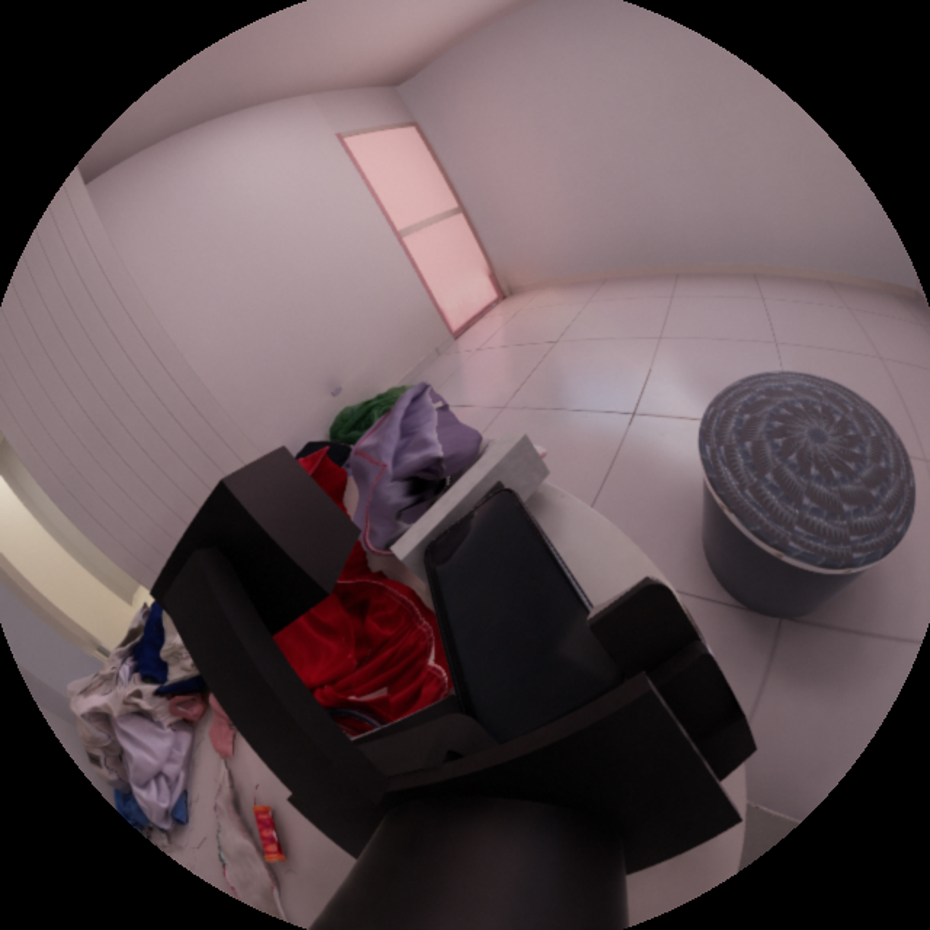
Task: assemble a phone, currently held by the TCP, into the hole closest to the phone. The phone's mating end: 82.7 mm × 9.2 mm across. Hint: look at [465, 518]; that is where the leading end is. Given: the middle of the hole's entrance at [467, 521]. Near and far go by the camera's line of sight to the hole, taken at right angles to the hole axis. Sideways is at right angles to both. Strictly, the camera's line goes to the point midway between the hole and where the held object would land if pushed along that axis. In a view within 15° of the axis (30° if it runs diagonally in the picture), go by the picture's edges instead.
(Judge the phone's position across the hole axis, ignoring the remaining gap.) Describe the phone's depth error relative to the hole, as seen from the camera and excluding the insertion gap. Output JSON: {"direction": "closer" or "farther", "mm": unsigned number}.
{"direction": "closer", "mm": 10.6}
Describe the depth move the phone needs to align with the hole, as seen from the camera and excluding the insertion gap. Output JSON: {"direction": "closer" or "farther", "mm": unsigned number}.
{"direction": "farther", "mm": 10.6}
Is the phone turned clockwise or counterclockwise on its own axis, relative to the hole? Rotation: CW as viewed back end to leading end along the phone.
Counterclockwise
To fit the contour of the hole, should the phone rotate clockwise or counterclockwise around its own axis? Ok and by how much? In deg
6° clockwise
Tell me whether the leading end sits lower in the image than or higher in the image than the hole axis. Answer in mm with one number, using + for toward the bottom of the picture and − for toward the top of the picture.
-1.7
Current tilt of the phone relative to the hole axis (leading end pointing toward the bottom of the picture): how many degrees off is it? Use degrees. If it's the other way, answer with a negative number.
-26
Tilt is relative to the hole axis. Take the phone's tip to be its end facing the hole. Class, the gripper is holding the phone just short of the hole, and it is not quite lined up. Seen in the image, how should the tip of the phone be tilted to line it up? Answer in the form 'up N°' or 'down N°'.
down 26°
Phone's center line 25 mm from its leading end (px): [474, 540]
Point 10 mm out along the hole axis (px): [473, 524]
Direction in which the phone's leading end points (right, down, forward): [-0.24, -0.47, 0.85]
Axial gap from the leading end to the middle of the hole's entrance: 13.2 mm
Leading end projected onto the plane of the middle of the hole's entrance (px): [457, 514]
